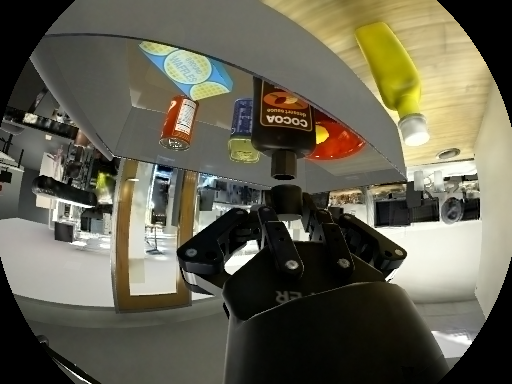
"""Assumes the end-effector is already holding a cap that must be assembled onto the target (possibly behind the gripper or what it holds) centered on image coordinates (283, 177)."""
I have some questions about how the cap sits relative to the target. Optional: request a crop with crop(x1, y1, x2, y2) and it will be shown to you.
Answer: crop(260, 160, 360, 260)
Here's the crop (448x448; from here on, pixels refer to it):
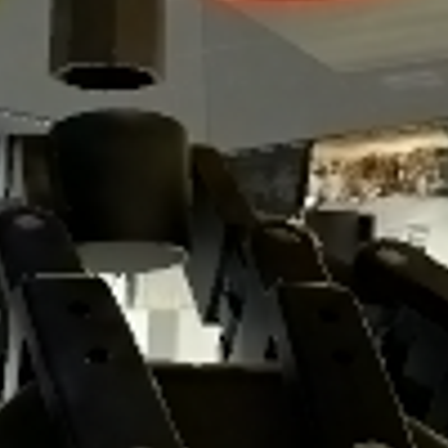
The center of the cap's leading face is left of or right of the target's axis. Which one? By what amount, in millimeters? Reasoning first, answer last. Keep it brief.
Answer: Leading end at x=116, y=137, target at x=106, y=79
Gap along the axis ≈ 13.1 mm
Pushed straight on, it lands at x=118, y=76
Its miss has a component of 12.1 px right
Scale that way ≈ 4.64 px/mm
Offset = 12.1 / 4.64 = 2.6 mm
So: 2.6 mm right
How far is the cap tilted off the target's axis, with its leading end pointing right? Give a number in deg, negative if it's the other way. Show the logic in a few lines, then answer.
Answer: Leading end at x=116, y=137
20 mm back along its center line: x=116, y=229
If it were straight, that would be at x=113, y=232
The difference has a component of 3.4 px right
At about 4.89 px/mm, that's 3.4 / 4.89 = 0.7 mm
Its back end leans asin(0.7 / 20) = 2° that way, so its leading end points left
So: -2
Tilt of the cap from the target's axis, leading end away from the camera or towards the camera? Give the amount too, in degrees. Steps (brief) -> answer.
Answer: If it were straight, the cap would be seen about 79° from end-on
It's seen about 68° from end-on
Its back end leans 79 - 68 = 11° towards the camera, so its leading end points away from the camera
So: 11 degrees away
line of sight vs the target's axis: 75 degrees
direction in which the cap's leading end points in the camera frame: [0.06, -0.93, 0.36]
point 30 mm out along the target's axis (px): x=101, y=217
